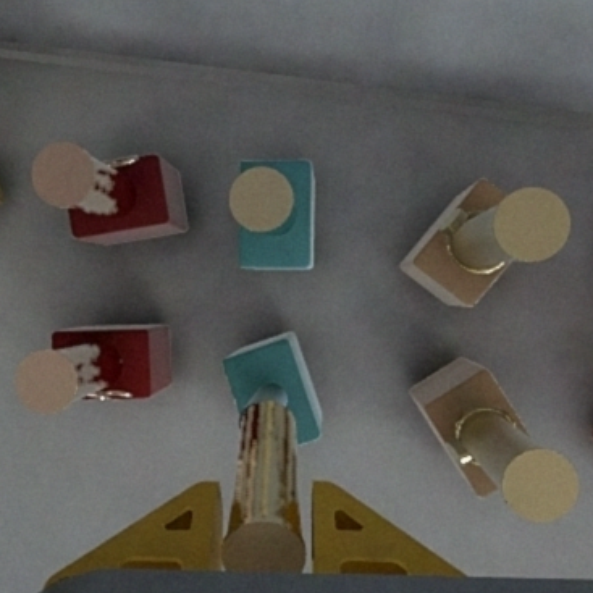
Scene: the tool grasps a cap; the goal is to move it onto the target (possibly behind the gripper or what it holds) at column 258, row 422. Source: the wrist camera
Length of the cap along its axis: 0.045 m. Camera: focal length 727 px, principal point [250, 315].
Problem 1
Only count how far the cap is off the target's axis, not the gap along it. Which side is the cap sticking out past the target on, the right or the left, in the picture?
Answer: right

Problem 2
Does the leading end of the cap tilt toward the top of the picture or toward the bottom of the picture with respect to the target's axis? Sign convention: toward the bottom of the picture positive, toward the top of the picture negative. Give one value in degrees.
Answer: -20
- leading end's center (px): [268, 425]
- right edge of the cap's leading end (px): [295, 424]
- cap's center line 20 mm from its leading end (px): [266, 475]
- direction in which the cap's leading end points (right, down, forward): [0.04, -0.37, 0.93]

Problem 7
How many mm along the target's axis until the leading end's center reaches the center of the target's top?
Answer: Can't tell exactly when looking along the axis: about 0 to 7 mm. A look from the side would settle it.
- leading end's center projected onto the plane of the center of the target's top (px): [269, 422]
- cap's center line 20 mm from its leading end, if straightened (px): [260, 443]
